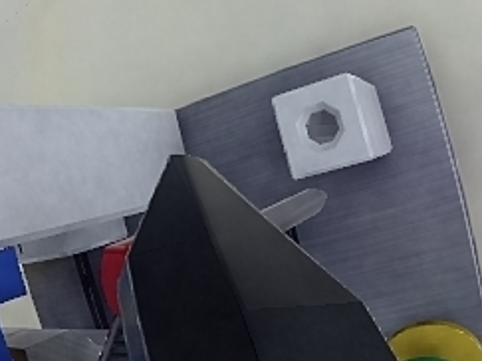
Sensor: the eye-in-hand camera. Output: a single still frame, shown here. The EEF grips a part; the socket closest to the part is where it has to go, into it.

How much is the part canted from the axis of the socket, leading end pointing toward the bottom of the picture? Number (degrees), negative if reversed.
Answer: -3.4
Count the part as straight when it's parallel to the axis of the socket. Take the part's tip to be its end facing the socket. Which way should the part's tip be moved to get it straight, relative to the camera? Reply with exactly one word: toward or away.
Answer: away
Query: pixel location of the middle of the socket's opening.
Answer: [319, 127]
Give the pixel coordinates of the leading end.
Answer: [322, 195]
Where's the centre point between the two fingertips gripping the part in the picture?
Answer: [168, 221]
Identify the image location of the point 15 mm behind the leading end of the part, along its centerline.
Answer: [291, 211]
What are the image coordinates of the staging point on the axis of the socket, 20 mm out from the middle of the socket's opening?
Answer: [293, 127]
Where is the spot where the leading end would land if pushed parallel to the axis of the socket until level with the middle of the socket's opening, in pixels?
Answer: [327, 193]
